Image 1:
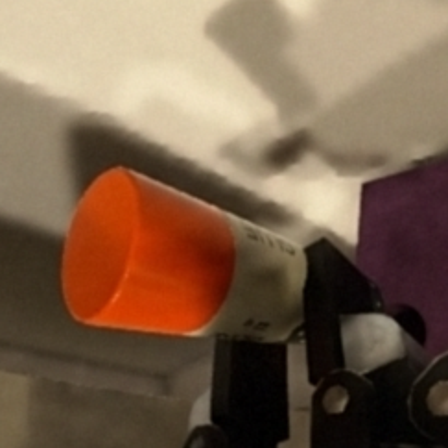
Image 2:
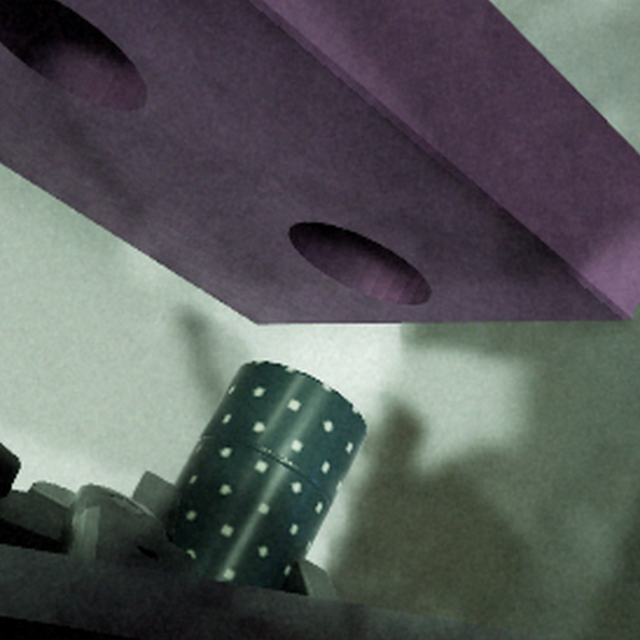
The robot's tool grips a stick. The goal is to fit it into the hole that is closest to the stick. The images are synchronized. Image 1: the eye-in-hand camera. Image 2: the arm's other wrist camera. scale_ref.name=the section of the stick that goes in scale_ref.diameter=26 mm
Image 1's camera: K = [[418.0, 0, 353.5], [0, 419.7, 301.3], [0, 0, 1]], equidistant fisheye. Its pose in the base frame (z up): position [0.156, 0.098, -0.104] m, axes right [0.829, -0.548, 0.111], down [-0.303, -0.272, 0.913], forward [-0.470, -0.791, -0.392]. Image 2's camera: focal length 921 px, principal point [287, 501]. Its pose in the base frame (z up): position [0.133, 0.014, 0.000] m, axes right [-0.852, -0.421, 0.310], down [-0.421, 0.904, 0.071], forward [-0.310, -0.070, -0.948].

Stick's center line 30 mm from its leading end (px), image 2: [226, 549]
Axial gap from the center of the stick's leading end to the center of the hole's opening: 24.9 mm
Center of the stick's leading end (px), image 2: [302, 401]
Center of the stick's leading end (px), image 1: [350, 310]
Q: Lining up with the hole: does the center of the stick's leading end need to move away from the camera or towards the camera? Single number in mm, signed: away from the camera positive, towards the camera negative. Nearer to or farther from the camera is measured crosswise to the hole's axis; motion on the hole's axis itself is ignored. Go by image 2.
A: -5.4
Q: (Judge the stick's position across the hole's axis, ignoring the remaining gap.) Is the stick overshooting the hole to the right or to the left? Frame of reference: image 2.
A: right
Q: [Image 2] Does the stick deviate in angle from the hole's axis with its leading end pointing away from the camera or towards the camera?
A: Away
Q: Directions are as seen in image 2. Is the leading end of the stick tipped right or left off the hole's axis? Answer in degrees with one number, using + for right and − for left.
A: 2
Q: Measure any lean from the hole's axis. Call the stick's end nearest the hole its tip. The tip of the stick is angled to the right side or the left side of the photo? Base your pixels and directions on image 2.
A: It is angled to the right side.
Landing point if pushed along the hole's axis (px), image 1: [385, 326]
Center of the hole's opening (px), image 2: [359, 265]
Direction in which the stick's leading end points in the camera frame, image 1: [0.44, 0.13, 0.89]
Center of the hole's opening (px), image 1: [393, 337]
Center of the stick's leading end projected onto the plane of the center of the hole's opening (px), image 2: [360, 277]
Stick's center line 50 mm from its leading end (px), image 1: [256, 286]
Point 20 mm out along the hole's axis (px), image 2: [311, 368]
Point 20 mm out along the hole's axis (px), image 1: [366, 325]
